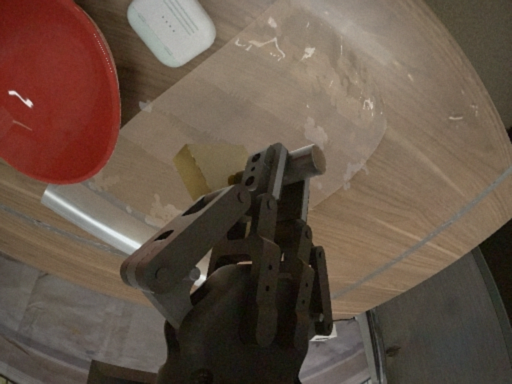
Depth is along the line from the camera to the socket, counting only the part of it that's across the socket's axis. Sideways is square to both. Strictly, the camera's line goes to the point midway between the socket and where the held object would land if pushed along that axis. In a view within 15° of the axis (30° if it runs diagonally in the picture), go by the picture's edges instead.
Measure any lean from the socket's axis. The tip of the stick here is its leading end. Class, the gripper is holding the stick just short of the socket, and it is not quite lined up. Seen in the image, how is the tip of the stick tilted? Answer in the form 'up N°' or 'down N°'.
up 15°
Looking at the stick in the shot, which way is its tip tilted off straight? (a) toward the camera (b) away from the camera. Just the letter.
b
